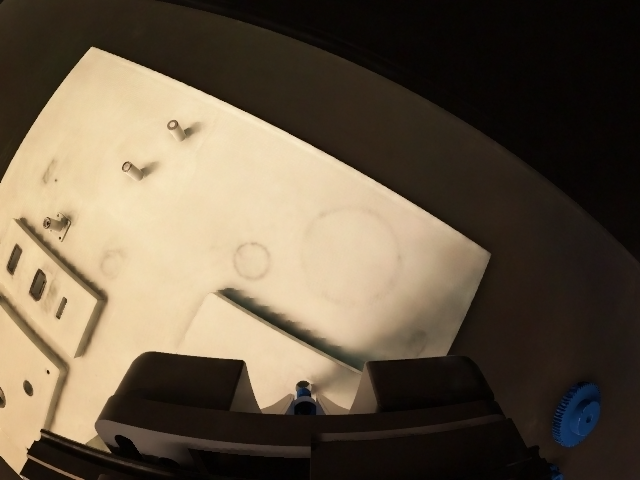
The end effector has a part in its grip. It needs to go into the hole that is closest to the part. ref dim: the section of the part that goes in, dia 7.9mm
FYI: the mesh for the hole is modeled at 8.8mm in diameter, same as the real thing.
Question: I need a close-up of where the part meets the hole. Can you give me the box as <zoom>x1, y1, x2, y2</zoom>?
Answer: <zoom>250, 340, 350, 440</zoom>
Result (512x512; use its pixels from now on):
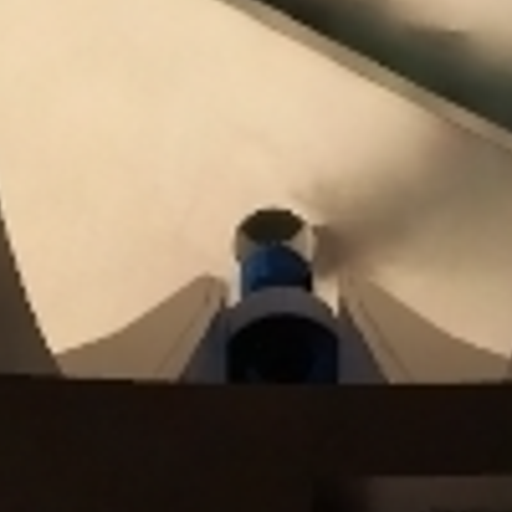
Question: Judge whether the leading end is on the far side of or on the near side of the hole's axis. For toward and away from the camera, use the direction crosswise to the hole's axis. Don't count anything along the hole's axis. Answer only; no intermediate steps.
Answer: Far side
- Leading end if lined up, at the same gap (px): (275, 258)
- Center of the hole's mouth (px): (274, 245)
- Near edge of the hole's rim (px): (270, 208)
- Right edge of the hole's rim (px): (313, 241)
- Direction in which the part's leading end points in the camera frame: [-0.08, 0.13, 0.99]
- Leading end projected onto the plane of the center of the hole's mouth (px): (274, 262)
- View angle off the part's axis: 19.8 deg
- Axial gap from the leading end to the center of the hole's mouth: 5 mm
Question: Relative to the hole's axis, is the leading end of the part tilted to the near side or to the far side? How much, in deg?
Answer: 0.8 deg to the near side
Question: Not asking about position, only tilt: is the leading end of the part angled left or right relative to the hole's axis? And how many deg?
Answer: 0.3 deg right
